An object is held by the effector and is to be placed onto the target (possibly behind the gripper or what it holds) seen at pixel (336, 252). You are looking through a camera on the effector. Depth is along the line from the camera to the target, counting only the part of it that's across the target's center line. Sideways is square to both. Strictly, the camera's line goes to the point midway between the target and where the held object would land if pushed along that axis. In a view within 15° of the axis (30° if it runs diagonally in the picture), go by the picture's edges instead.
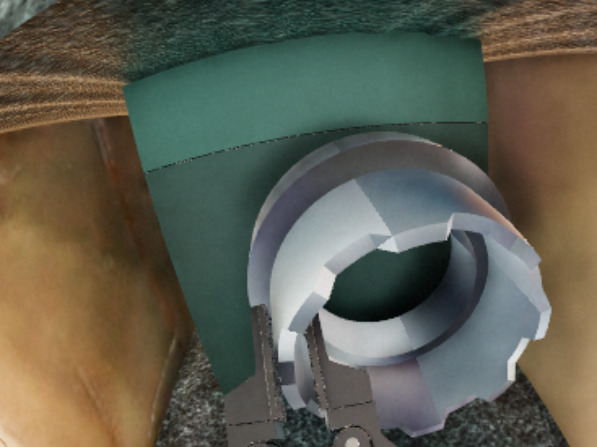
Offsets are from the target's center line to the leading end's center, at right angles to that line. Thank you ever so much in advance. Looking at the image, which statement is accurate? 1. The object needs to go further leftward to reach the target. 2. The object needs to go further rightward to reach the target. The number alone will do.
1
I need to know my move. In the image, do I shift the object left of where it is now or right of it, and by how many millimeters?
Left of it, 17.5 mm
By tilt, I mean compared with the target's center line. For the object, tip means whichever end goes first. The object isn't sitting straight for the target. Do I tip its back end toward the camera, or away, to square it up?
Toward
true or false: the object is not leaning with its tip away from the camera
true
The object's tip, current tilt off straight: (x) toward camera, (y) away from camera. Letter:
x
